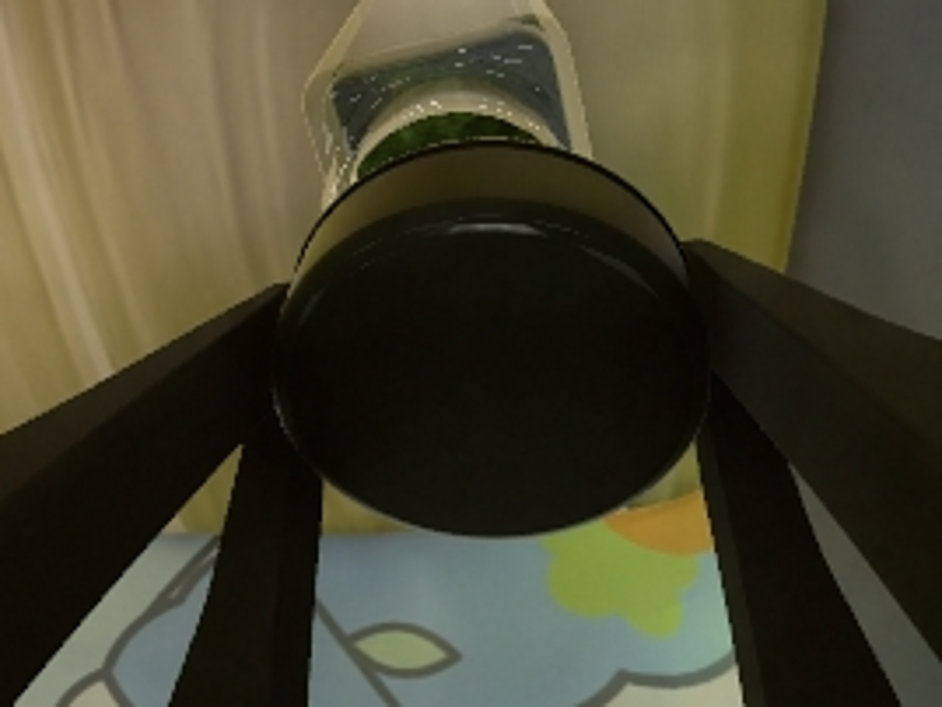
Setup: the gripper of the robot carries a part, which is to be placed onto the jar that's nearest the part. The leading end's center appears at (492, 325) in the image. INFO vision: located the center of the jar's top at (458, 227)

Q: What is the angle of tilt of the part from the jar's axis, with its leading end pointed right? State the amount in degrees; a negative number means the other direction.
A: +3.3
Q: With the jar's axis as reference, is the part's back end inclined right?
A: no
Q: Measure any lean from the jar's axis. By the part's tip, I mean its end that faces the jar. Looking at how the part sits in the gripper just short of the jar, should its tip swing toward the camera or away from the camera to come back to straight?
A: Its tip should swing 2.0° away from the camera.
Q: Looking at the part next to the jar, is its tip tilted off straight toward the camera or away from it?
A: Its tip is tilted off toward the camera.
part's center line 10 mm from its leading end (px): (490, 388)
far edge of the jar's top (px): (464, 341)
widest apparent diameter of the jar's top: 280 px
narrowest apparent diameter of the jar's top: 247 px
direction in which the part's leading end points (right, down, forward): [0.00, -0.63, 0.78]
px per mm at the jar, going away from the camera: 6.6
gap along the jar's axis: 23.1 mm
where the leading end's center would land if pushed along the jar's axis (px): (485, 226)
